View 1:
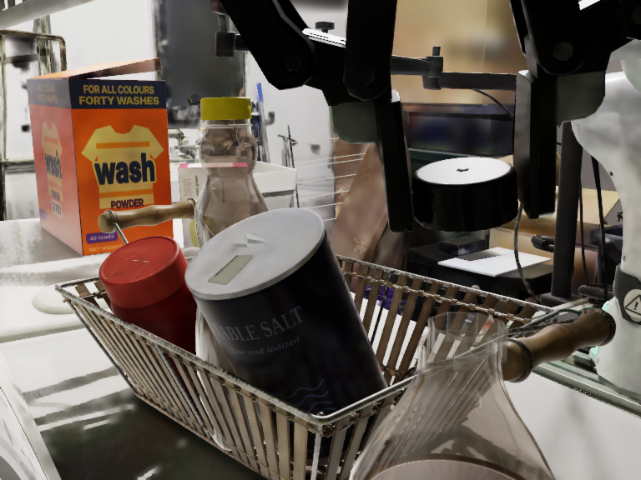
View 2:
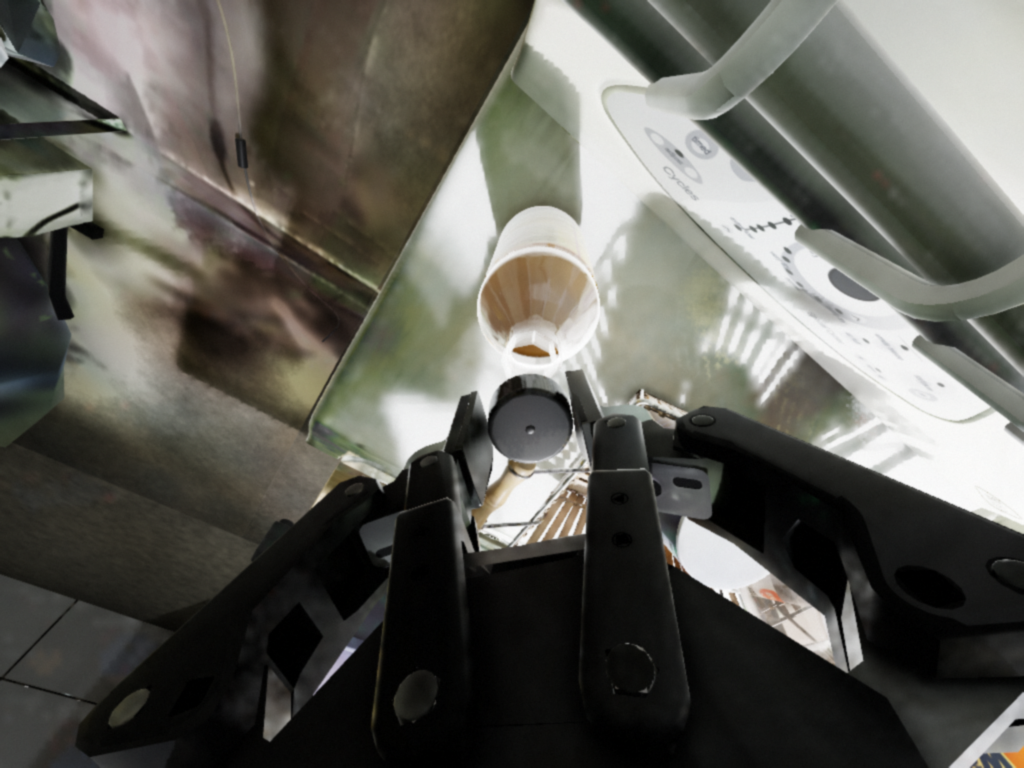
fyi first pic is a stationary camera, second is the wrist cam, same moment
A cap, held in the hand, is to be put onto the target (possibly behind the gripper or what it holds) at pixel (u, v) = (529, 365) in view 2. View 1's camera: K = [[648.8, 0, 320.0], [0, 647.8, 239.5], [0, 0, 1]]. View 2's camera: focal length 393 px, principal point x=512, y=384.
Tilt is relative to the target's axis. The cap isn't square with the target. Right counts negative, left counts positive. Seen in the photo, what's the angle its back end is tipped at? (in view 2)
-3°
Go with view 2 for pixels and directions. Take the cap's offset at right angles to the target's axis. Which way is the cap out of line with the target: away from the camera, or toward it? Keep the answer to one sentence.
It is out of line toward the camera.
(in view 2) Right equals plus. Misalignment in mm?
2 mm
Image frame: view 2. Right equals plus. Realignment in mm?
-2 mm
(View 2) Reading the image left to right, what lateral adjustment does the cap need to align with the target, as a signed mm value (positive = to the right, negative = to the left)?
-2 mm
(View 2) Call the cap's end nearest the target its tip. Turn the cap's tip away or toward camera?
toward
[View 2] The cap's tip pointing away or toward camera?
away
